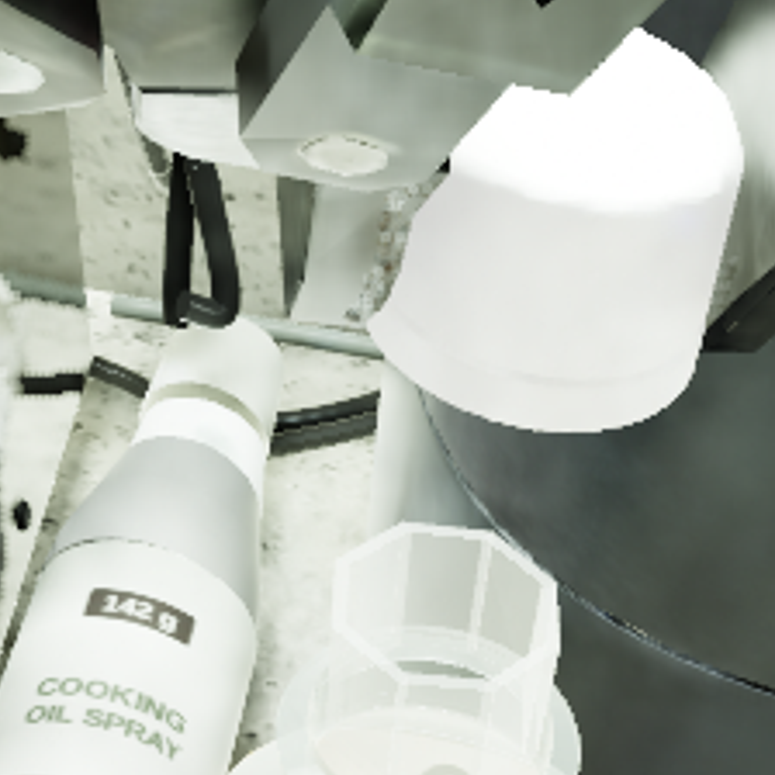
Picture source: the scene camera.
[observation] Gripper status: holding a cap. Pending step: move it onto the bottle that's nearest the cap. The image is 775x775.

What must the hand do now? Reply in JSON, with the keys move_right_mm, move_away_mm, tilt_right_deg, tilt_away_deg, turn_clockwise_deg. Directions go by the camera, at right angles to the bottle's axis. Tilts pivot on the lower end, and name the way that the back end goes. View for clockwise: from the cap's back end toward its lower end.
{"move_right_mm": -4.0, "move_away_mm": -3.7, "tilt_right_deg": -1, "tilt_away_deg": 0, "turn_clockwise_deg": 0}

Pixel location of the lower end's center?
x=530, y=319

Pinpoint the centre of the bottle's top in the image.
x=447, y=603

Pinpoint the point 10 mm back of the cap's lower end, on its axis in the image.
x=549, y=212

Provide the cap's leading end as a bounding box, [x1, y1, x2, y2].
[358, 215, 695, 434]

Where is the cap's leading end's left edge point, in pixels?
x=358, y=281

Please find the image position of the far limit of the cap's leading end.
x=542, y=222

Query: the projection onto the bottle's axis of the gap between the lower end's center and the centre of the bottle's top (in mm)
30.8

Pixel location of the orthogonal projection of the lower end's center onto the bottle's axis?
x=480, y=337

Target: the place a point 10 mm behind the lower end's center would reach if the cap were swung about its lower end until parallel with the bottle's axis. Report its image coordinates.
x=546, y=212

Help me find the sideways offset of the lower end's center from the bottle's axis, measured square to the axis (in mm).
5.4
